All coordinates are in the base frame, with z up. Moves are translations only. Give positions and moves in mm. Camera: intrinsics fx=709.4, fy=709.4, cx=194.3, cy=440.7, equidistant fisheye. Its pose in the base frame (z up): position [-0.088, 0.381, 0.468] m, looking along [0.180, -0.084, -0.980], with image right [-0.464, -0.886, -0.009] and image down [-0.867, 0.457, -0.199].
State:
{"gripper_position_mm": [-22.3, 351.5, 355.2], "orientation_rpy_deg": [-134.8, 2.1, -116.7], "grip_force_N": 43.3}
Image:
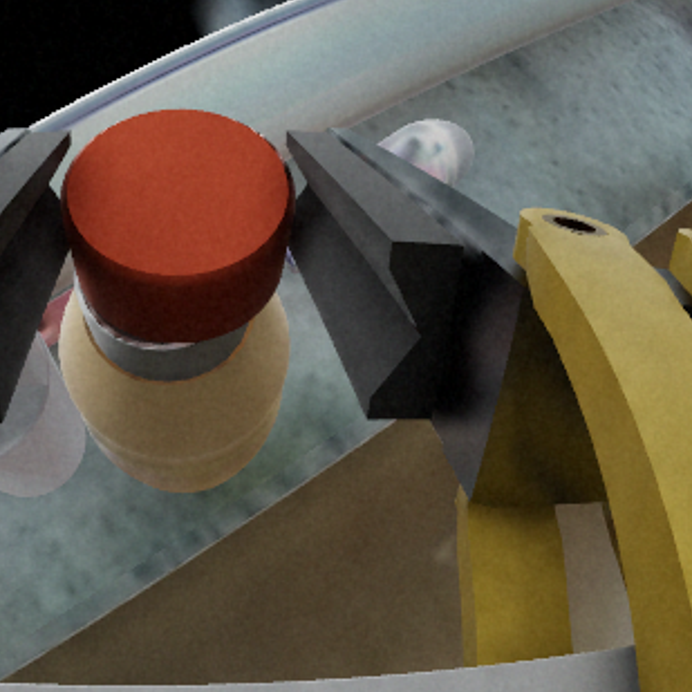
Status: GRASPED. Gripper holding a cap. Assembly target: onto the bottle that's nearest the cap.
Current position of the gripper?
[-22.3, 351.5, 355.2]

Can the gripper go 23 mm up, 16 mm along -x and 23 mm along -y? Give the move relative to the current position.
[-16.0, -23.0, 23.0]
